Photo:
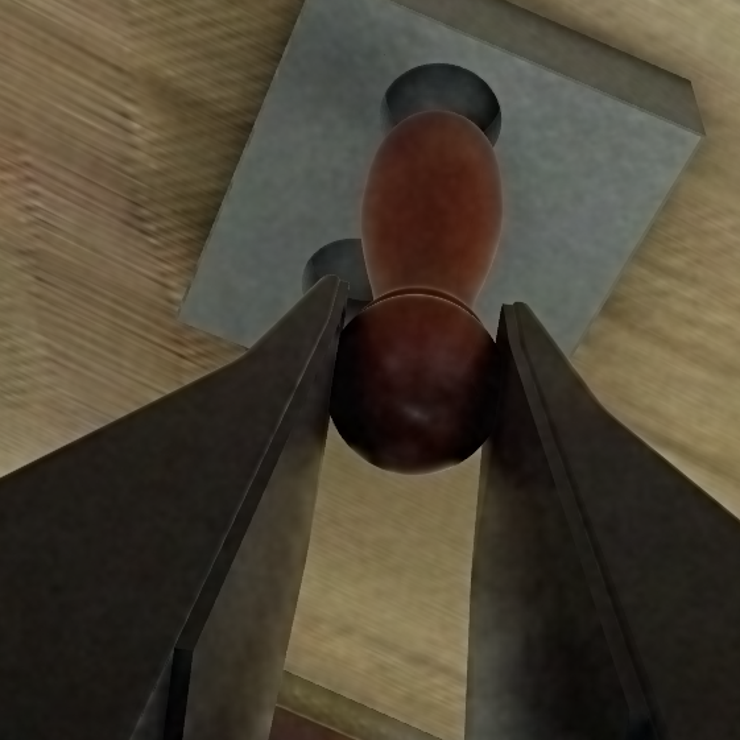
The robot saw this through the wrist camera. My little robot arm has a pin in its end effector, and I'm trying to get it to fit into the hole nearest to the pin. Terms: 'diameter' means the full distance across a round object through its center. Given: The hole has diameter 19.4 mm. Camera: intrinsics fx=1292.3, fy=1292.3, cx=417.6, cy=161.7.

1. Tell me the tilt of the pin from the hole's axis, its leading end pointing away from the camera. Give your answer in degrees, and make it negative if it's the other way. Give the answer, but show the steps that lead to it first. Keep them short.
If it were straight, the pin would be seen about 28° from end-on
It's seen about 20° from end-on
Its back end leans 28 - 20 = 8° toward the camera, so its leading end points away from the camera
=> 8

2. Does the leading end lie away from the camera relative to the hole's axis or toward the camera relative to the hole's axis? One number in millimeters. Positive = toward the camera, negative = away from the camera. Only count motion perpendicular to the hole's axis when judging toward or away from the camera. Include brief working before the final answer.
Leading end at [437, 162], hole at [440, 119]
Gap along the axis ≈ 17.5 mm
Pushed straight in, it lands at [443, 111]
Its miss has a component of 9.1 px toward the camera
Scale that way ≈ 5.7 px/mm
Offset = 9.1 / 5.7 = 1.6 mm
=> 1.6

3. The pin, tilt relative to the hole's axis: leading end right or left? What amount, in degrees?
0°

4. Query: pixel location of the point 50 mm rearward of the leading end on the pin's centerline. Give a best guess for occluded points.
[420, 318]

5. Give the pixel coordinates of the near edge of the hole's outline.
[447, 63]

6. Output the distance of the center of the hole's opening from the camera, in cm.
20.5 cm

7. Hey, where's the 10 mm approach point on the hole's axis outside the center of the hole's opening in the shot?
[436, 148]

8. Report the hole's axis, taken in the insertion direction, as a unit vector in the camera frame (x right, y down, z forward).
[0.07, -0.46, 0.88]

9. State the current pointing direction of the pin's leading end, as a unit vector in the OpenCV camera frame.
[0.05, -0.34, 0.94]

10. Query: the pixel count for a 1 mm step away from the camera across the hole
5.7

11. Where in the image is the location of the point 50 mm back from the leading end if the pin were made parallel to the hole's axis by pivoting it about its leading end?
[411, 368]

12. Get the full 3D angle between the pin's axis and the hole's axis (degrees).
7°

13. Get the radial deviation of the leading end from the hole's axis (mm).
1.6 mm
